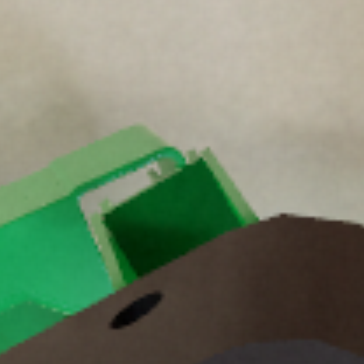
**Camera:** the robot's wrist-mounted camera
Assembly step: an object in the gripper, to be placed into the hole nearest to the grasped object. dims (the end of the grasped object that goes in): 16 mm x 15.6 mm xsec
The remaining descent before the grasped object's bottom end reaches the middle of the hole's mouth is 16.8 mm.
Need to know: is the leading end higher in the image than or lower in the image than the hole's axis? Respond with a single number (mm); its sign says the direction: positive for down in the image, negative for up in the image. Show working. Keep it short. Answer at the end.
Leading end at (173, 221), hole at (145, 223)
Gap along the axis ≈ 16.8 mm
Pushed straight in, it lands at (152, 200)
Its miss has a component of 23.0 px up in the image
Scale that way ≈ 6.5 px/mm
Offset = 23.0 / 6.5 = 3.5 mm
Final answer: -3.5
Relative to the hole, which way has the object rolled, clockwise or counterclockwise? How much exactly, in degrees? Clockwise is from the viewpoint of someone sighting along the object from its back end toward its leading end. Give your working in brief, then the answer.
Across its leading end, its midline runs from (126, 248) to (220, 193)
Matched to the hole, that would run from (123, 242) to (223, 199)
So it's rolled about 7° counterclockwise
Final answer: Counterclockwise, 7°
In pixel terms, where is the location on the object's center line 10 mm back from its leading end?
(181, 237)
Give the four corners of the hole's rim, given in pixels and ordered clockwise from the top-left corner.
(75, 197), (173, 153), (213, 249), (118, 292)
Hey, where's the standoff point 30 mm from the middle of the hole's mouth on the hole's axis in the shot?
(184, 264)
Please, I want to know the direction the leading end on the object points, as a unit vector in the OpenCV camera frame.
[-0.21, -0.31, 0.93]
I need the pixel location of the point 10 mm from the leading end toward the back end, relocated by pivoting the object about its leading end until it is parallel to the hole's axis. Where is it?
(187, 234)
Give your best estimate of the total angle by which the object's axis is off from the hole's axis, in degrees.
5°
